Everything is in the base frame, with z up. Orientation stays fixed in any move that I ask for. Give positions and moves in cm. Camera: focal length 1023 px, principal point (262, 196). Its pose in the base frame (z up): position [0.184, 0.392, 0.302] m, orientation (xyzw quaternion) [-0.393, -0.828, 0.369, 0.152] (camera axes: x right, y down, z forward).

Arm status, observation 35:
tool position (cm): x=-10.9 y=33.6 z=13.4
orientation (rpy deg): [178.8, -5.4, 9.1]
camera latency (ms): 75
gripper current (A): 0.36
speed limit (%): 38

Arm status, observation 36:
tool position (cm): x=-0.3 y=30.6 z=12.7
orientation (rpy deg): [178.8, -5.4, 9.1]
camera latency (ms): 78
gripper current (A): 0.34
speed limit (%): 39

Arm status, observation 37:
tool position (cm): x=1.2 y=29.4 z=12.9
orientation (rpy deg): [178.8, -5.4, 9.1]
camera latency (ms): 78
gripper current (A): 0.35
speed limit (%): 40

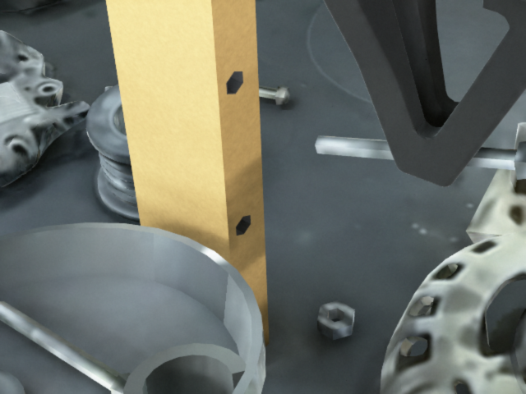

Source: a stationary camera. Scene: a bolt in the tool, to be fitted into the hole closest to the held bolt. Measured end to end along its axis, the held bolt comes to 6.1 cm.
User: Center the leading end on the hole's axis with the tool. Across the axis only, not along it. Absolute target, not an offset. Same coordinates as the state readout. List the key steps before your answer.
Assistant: Now at x=1.2 y=29.4 z=12.9
Move by x=-0.4 y=0.0 z=0.3
x: 1.2 - 0.4 = 0.8
y: 29.4 + 0.0 = 29.4
z: 12.9 + 0.3 = 13.2
Answer: x=0.8 y=29.4 z=13.2
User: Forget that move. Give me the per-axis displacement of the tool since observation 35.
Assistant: x=12.1 y=-4.2 z=-0.5
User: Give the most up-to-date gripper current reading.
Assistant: 0.35 A
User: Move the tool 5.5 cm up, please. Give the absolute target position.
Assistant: x=1.2 y=29.4 z=18.4
